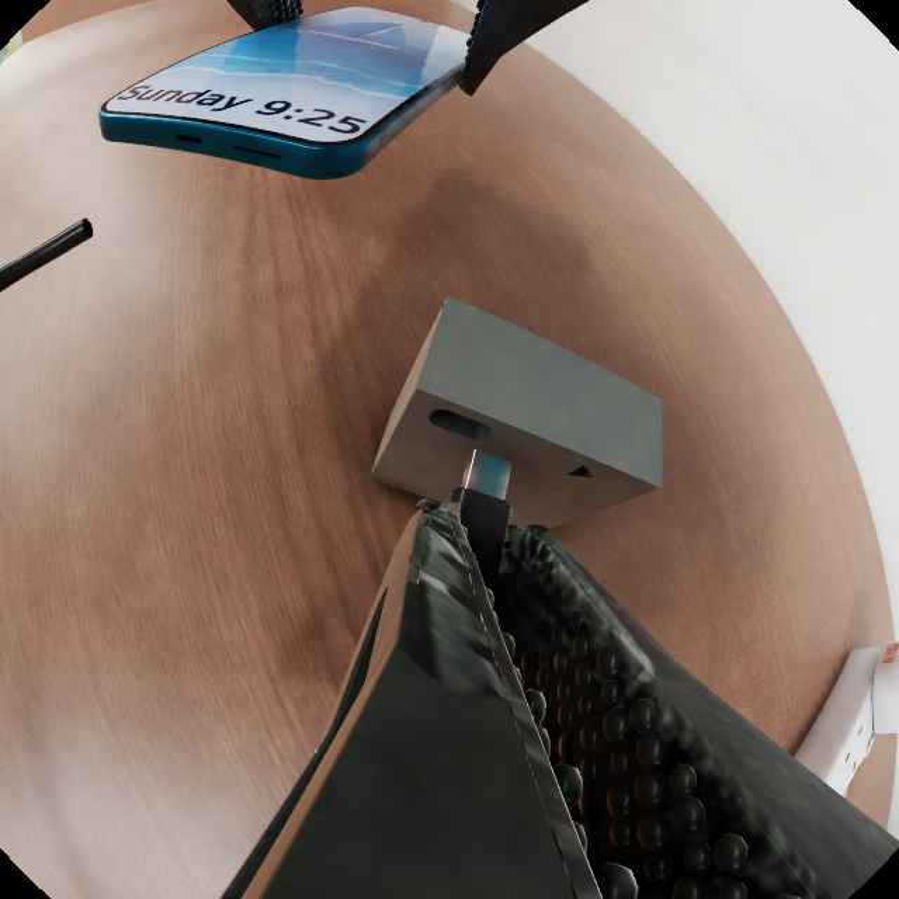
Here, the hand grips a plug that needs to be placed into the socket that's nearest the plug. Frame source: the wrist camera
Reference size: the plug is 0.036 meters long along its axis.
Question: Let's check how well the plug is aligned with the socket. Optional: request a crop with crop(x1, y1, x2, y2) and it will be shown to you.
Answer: crop(380, 390, 600, 610)
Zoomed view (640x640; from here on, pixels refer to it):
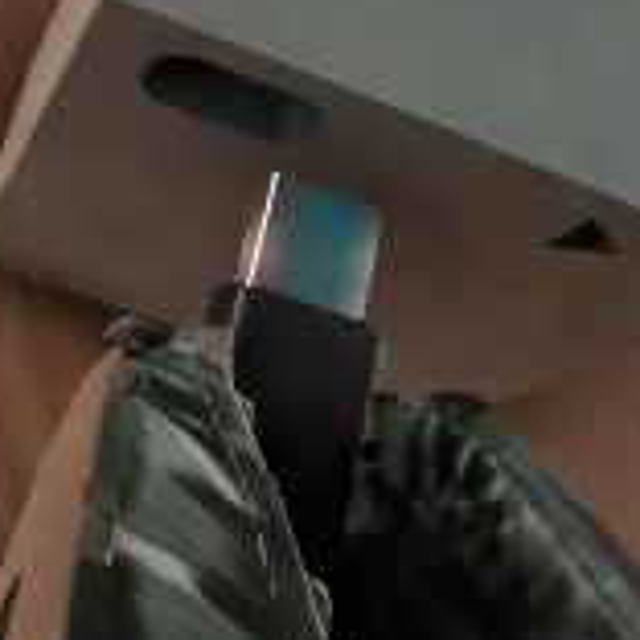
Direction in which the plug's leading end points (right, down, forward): [0.24, -0.89, 0.38]
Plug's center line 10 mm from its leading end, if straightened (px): (290, 343)
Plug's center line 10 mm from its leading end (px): (288, 345)
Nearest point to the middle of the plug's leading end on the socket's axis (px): (223, 150)

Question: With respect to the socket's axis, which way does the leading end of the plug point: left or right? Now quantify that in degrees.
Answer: 0°

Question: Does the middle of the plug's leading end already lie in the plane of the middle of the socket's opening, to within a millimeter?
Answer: No
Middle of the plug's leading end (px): (323, 194)
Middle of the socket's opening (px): (235, 103)
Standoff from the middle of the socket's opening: 3 mm

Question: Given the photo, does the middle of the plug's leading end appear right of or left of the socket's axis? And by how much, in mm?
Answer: 7 mm right

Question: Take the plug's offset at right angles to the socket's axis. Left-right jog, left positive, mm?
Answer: 7 mm
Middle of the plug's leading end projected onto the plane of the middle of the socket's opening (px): (332, 147)

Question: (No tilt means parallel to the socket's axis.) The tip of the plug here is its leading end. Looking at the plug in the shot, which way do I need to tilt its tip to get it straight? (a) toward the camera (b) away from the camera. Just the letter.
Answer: b

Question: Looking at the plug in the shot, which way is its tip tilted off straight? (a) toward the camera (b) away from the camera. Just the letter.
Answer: a

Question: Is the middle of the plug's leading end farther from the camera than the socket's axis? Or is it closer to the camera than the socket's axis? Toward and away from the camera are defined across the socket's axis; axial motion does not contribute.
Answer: Farther
